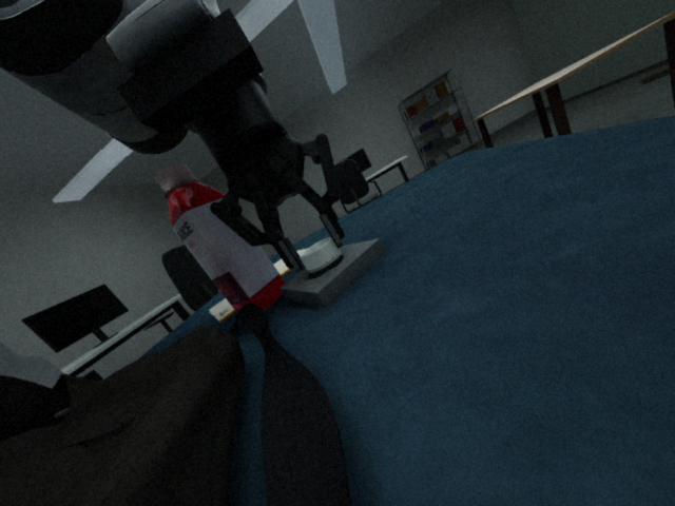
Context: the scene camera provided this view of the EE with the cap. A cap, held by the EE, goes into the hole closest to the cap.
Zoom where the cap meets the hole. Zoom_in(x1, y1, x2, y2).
zoom_in(250, 220, 360, 330)
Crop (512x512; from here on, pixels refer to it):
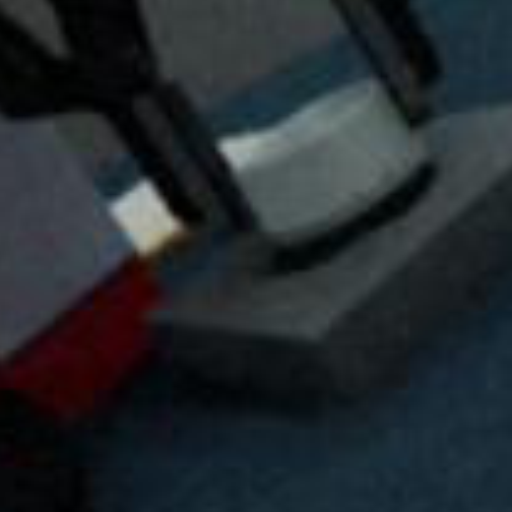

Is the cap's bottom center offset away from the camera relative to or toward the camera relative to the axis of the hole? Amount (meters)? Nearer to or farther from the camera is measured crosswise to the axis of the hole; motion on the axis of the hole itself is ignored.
Hard to tell from this view: somewhere between 0.004 m away and 0.022 m away. A closer look or another angle would help.

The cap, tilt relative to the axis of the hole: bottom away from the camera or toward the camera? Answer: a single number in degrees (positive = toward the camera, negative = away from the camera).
1
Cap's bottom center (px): (349, 194)
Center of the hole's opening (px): (353, 216)
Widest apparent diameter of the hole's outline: 198 px
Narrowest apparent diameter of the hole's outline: 52 px
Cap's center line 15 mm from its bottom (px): (315, 139)
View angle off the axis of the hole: 75°
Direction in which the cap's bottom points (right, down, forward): [0.51, 0.83, 0.23]
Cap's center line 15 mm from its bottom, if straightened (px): (315, 139)
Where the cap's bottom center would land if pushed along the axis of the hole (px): (356, 204)
